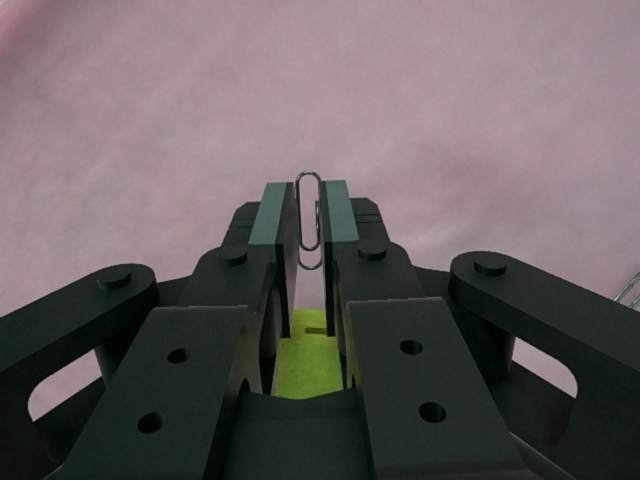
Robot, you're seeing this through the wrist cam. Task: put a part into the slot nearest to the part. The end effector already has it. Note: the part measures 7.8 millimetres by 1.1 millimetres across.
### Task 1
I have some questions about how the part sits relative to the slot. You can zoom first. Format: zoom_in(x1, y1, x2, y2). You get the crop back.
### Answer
zoom_in(170, 150, 400, 380)
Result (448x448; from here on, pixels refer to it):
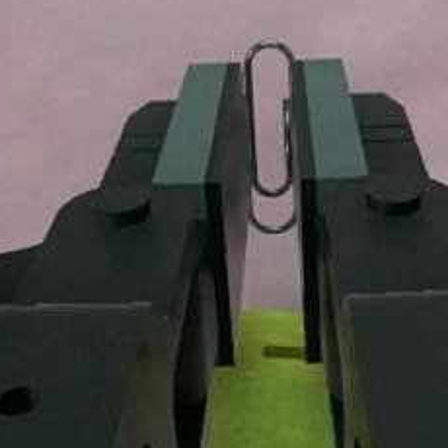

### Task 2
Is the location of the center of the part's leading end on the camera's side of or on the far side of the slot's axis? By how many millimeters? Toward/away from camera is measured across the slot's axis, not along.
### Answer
Far side, 6.7 mm

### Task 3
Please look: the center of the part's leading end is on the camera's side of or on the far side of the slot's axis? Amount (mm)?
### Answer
Far side, 6.7 mm

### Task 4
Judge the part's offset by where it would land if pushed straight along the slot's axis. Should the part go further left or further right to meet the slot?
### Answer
right

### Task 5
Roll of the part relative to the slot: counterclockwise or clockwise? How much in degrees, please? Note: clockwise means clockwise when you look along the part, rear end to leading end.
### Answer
Counterclockwise, 9 degrees

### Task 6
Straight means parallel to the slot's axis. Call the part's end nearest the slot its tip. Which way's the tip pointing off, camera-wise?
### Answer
Toward the camera.
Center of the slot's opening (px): (295, 352)
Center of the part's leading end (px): (274, 234)
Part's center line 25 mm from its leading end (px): (266, 65)
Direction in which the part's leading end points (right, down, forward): [0.03, 0.92, 0.39]
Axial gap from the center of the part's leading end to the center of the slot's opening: 16.0 mm
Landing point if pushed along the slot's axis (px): (278, 326)
